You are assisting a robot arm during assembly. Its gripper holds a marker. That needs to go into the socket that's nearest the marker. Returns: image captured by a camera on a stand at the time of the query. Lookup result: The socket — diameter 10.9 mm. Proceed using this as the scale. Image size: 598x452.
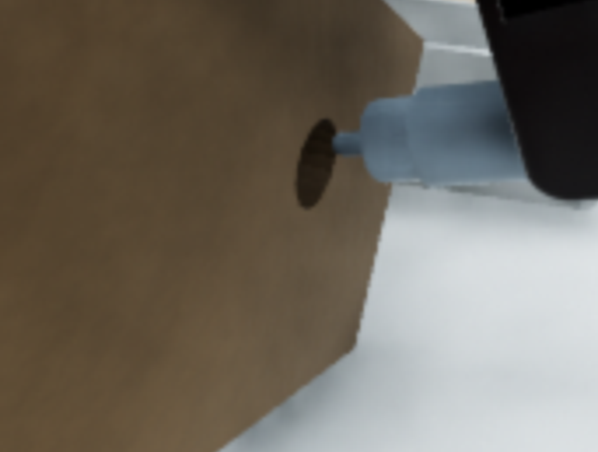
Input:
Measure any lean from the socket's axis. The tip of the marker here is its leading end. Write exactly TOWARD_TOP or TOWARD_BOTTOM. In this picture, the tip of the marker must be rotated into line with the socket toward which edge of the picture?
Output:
TOWARD_TOP
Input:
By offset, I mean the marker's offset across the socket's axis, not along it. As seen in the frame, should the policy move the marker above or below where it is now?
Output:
Below
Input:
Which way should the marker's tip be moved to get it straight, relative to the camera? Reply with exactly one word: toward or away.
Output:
toward
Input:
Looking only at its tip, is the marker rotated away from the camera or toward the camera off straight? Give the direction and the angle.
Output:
Away from the camera, 15°
